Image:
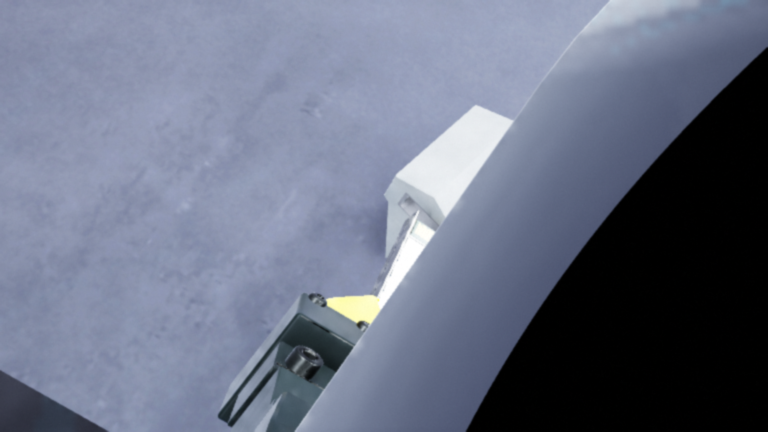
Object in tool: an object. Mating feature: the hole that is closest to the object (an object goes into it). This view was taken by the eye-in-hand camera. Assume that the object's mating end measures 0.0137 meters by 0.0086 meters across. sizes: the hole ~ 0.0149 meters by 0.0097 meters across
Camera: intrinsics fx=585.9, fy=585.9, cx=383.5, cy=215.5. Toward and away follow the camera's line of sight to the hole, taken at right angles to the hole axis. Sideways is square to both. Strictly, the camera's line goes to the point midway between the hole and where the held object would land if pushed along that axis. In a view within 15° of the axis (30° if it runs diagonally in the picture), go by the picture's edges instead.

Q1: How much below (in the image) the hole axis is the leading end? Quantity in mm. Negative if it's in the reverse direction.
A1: 4.4
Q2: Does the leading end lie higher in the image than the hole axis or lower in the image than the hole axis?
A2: Lower
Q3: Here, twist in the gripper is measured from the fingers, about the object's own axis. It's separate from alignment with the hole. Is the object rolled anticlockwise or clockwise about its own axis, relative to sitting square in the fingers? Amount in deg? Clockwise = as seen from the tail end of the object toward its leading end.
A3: Clockwise, 1.7 degrees
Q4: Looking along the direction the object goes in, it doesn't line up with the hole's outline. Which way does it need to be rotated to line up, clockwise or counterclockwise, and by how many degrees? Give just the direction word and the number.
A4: counterclockwise 7.6
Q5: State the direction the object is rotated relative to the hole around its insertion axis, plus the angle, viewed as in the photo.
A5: clockwise, 7.6°
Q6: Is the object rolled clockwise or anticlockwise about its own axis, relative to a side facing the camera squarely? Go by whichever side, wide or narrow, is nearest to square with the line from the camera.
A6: Clockwise
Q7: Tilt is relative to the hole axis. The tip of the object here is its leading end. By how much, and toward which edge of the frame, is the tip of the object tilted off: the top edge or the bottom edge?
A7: 17.9° toward the top edge
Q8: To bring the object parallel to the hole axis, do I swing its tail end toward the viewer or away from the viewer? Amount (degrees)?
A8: Away, 10.2 degrees
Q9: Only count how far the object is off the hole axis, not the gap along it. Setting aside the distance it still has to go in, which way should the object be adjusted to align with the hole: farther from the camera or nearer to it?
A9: Farther
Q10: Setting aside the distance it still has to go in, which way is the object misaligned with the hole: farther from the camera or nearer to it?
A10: Nearer
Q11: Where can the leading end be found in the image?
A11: (429, 224)
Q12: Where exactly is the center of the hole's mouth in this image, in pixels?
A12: (419, 216)
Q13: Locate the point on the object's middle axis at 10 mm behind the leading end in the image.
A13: (418, 249)
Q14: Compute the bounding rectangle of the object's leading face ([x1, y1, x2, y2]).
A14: [405, 207, 454, 241]
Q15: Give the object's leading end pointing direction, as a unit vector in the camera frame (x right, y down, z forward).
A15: [0.38, -0.75, 0.55]
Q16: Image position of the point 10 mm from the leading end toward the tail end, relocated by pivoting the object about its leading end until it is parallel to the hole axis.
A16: (408, 245)
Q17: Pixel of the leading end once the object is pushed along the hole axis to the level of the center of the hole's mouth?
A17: (436, 218)
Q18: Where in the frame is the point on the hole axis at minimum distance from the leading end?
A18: (412, 222)
